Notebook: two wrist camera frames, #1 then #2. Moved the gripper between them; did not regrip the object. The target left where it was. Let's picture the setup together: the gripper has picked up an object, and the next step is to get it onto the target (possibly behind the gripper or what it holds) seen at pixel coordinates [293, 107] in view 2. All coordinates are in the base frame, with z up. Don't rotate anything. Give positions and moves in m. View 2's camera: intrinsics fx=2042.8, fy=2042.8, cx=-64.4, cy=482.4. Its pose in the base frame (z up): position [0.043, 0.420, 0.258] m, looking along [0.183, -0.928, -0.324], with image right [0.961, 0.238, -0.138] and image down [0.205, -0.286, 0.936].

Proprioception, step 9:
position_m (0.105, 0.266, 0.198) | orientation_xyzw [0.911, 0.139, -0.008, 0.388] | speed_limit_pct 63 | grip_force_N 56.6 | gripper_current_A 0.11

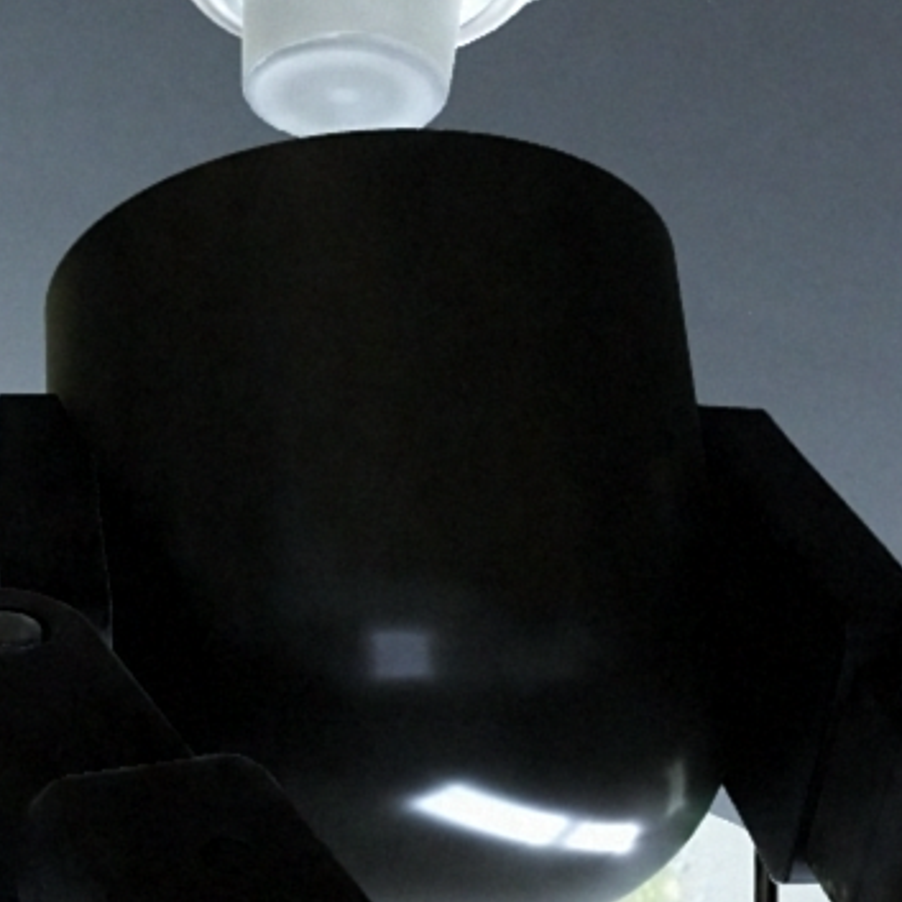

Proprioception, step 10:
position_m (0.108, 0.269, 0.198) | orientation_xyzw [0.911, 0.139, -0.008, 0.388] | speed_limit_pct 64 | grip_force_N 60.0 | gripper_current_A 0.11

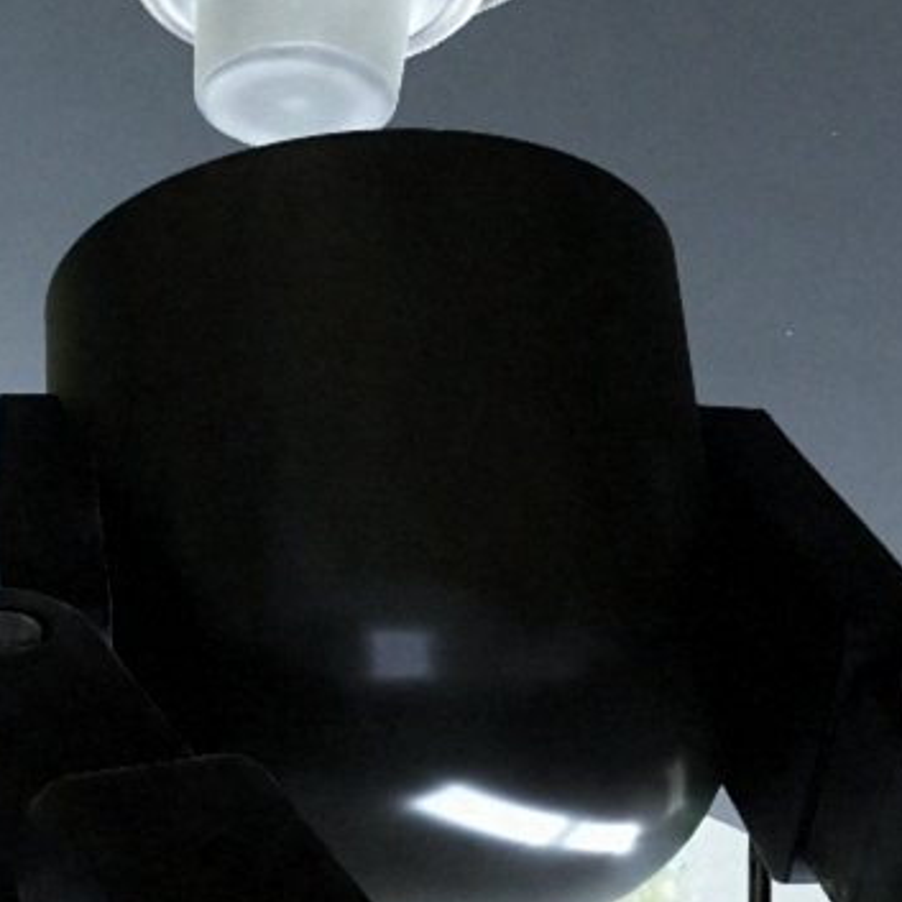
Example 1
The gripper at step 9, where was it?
(0.105, 0.266, 0.198)
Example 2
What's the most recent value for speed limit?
64%
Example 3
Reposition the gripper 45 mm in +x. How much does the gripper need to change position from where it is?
(0.045, 0.000, 0.000)
